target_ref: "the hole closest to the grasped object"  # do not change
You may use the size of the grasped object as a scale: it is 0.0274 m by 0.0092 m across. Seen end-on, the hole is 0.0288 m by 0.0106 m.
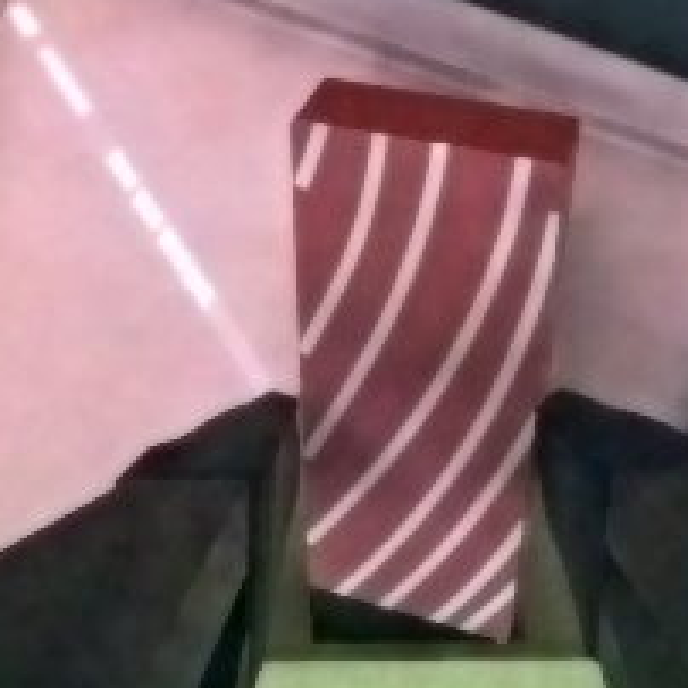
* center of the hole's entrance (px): (415, 615)
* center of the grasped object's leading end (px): (416, 587)
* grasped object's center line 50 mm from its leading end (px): (429, 297)
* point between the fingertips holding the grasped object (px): (411, 409)
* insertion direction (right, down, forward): [-0.01, 0.95, 0.30]
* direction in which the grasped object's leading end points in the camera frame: [-0.02, 0.82, 0.57]
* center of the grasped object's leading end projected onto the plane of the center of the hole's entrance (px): (415, 611)
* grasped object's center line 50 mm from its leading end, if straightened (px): (420, 233)

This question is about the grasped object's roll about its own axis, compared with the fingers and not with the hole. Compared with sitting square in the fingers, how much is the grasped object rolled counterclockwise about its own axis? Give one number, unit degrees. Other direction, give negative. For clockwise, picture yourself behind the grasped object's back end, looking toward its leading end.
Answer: -18.3

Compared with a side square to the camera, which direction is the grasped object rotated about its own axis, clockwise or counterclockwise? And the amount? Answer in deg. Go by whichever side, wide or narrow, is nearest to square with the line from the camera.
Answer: clockwise, 14.2°

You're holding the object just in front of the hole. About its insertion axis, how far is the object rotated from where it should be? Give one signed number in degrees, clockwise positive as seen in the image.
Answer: +17.4°

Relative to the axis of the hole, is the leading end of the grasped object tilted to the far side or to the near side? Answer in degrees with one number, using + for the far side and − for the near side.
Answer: 17.4

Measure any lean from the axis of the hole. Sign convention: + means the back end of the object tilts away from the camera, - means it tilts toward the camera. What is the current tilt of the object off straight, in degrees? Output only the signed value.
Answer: -17.4

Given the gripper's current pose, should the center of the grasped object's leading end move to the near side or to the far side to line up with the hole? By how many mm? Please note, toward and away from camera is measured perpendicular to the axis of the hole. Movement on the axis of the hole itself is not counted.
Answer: near side, 1 mm

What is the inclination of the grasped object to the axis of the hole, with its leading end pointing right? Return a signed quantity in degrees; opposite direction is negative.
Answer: -1.2

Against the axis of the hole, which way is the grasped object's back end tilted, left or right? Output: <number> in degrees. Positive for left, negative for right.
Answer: -1.2
